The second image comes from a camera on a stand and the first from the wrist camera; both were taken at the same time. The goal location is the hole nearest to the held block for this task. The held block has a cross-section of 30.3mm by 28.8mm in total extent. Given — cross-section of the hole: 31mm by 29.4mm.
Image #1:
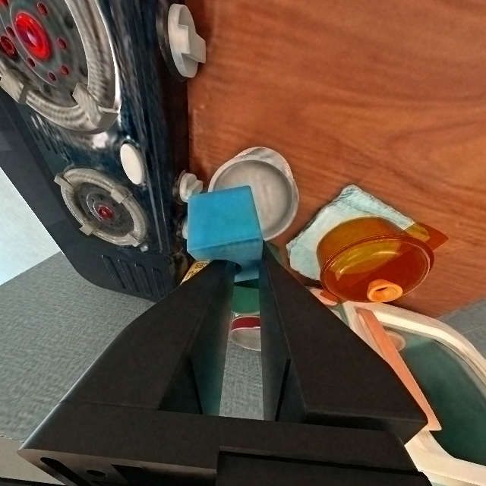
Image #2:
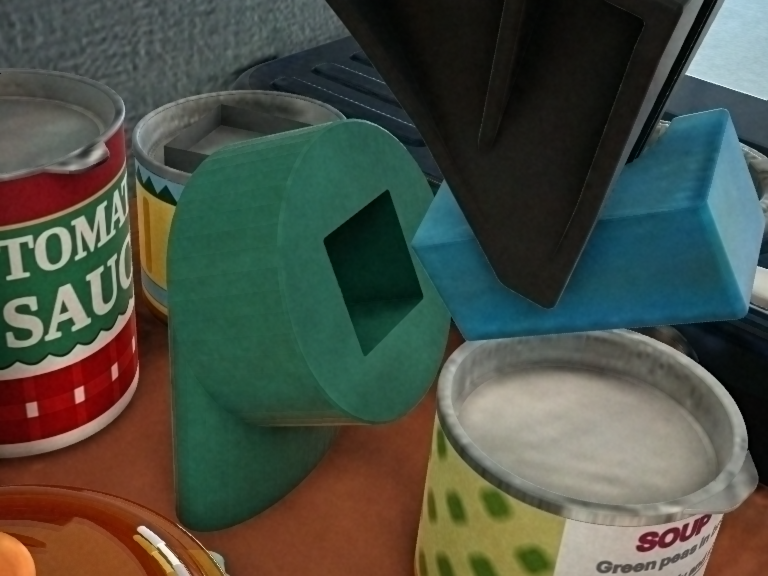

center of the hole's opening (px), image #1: (244, 270)
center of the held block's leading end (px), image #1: (238, 263)
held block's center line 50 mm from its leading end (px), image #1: (226, 229)
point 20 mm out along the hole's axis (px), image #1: (242, 262)
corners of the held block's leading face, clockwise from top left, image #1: (218, 250), (254, 243), (261, 278), (221, 284)
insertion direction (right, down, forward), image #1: [0.10, 0.47, 0.88]
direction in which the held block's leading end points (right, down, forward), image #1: [0.09, 0.45, 0.89]
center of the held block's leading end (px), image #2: (457, 250)
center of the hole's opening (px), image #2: (376, 270)
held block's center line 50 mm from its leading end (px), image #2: (674, 220)
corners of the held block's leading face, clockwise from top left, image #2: (452, 159), (501, 253), (463, 343), (406, 246)
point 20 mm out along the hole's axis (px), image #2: (450, 262)
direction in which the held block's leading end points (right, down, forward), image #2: [-0.82, 0.10, 0.56]
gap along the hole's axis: 20.7 mm
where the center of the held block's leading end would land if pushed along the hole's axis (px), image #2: (381, 259)
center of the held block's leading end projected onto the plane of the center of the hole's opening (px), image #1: (241, 271)
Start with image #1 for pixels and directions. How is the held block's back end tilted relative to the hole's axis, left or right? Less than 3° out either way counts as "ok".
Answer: ok
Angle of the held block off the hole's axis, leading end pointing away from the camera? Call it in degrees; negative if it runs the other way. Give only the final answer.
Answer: 1
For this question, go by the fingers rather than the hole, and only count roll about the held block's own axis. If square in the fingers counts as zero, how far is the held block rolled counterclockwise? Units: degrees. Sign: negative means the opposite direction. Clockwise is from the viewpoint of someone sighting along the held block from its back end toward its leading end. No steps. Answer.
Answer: 11
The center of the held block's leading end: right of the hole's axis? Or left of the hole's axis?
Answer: left
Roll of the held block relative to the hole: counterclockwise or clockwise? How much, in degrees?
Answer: counterclockwise, 17°
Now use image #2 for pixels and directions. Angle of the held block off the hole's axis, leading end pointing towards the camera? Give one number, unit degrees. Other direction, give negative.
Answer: -1
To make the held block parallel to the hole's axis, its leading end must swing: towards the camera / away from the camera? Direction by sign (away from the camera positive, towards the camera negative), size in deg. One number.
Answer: -1
